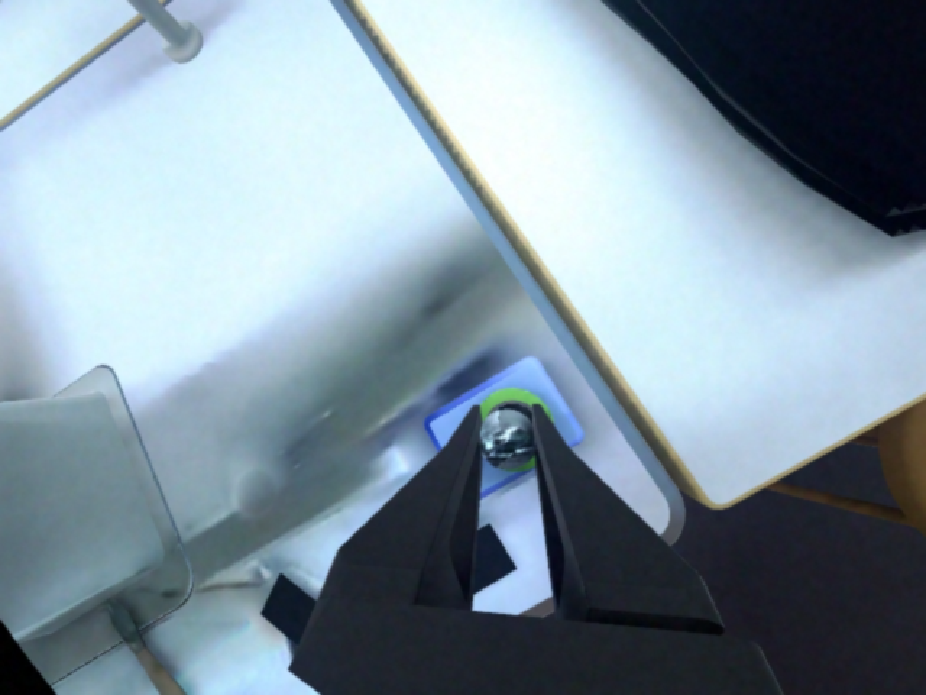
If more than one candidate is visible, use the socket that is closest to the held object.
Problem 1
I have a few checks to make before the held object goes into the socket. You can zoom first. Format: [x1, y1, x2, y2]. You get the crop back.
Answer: [430, 370, 580, 520]
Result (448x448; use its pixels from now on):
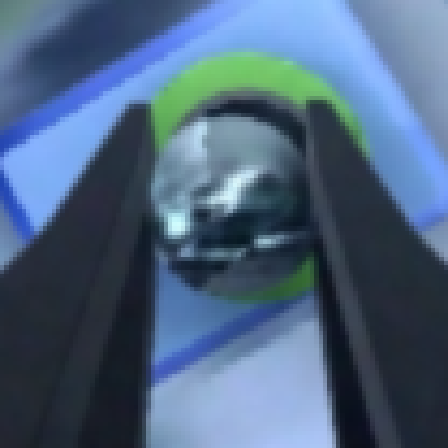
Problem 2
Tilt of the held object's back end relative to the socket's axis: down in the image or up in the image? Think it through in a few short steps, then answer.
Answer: Leading end at [230, 186]
10 mm back along its center line: [230, 225]
If it were straight, that would be at [231, 200]
The difference has a component of 26.6 px down in the image
At about 7.75 px/mm, that's 26.6 / 7.75 = 3.4 mm
Its back end leans asin(3.4 / 10) = 20° that way, so its leading end points up in the image
So: down
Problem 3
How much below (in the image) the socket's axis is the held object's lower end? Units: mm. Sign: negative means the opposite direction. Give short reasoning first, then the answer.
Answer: Leading end at [230, 186], socket at [249, 177]
Gap along the axis ≈ 10.6 mm
Pushed straight in, it lands at [230, 174]
Its miss has a component of 2.9 px up in the image
Scale that way ≈ 6.62 px/mm
Offset = 2.9 / 6.62 = 0.4 mm
So: -0.4
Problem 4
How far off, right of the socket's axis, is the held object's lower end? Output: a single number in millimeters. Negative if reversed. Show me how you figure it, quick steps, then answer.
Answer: Leading end at [230, 186], socket at [249, 177]
Gap along the axis ≈ 10.6 mm
Pushed straight in, it lands at [230, 174]
Its miss has a component of 19.2 px left
Scale that way ≈ 6.49 px/mm
Offset = 19.2 / 6.49 = 3.0 mm
So: -3.0
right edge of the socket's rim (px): [327, 179]
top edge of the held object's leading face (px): [229, 112]
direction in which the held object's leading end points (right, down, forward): [0.14, -0.25, 0.96]
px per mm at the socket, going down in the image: 6.6
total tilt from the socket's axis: 20°
